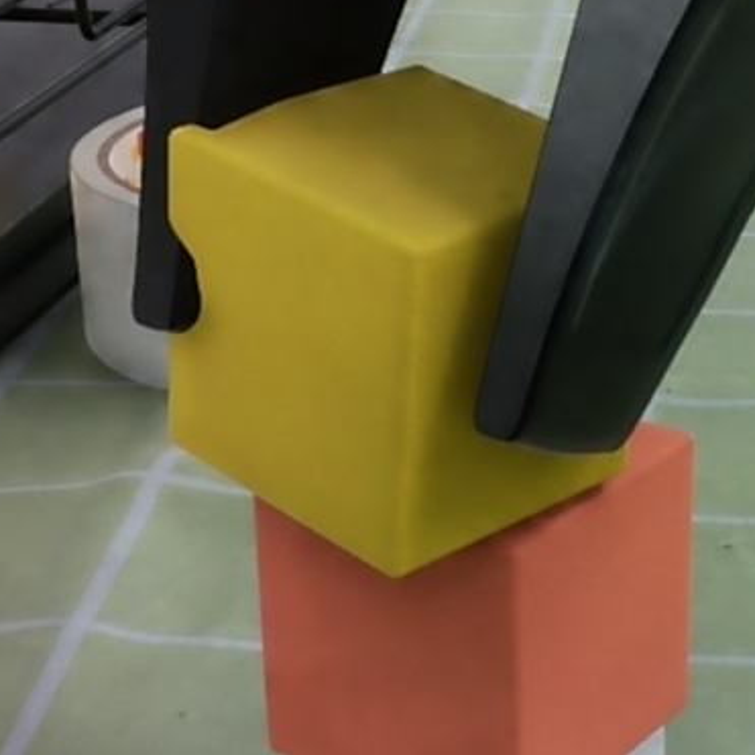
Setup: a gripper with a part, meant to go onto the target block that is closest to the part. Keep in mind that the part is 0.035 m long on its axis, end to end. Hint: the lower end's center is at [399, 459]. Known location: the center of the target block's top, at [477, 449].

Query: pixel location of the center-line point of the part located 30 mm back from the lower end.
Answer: [413, 193]

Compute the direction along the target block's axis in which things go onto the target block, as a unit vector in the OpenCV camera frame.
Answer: [-0.02, 0.90, 0.43]

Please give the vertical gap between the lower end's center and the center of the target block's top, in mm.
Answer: 3 mm

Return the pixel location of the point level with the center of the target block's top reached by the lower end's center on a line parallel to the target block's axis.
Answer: [400, 487]

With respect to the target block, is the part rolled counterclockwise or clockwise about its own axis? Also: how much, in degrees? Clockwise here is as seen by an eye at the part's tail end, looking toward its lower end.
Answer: Clockwise, 9 deg

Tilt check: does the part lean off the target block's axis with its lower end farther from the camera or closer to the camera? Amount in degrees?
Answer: Farther, 5 deg

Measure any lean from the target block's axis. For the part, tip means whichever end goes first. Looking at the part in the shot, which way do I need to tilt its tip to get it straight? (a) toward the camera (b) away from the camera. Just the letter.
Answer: a

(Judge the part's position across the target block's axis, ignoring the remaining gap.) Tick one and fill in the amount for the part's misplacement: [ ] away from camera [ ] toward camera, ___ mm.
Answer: Toward camera, 9 mm

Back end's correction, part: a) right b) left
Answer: b

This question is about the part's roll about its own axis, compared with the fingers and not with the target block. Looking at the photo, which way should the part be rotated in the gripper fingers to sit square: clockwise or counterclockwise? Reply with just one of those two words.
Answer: counterclockwise

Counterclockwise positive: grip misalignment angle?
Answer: -12°
